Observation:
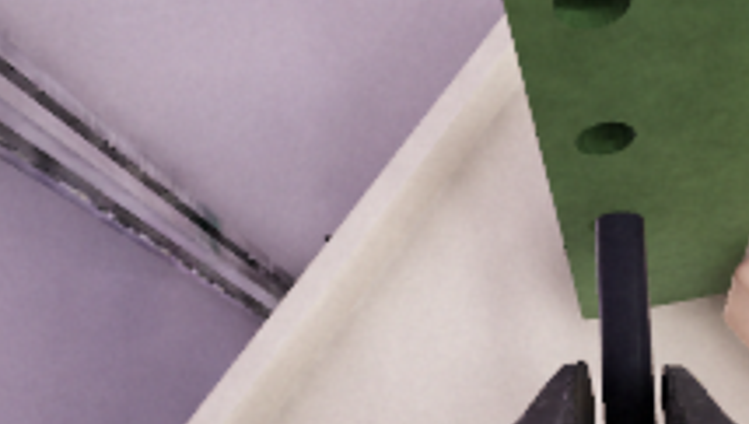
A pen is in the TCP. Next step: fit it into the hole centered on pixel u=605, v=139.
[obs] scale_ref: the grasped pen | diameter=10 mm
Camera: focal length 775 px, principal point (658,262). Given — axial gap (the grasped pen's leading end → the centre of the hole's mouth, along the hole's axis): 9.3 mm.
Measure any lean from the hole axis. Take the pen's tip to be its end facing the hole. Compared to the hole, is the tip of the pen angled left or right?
Right.
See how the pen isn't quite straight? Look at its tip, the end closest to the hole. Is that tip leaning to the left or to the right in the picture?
Right
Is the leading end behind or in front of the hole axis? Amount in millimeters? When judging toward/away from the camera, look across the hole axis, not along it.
Behind, 16.4 mm
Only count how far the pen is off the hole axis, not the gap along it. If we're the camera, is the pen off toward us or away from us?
away from us
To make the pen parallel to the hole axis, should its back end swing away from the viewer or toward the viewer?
Toward
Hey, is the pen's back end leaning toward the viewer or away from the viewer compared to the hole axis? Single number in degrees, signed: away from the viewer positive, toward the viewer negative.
4
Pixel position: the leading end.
(619,220)
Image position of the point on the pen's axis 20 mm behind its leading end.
(624,317)
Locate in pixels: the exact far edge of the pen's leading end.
(621,228)
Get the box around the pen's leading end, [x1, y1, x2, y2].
[595, 211, 644, 228]
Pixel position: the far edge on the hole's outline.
(608,154)
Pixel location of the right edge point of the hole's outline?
(635,133)
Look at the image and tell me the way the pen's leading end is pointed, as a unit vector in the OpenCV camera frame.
[-0.06, -0.96, 0.29]
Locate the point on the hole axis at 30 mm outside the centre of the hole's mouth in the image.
(637,287)
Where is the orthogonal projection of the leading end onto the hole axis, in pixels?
(614,182)
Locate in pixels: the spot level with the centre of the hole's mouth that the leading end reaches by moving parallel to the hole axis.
(611,180)
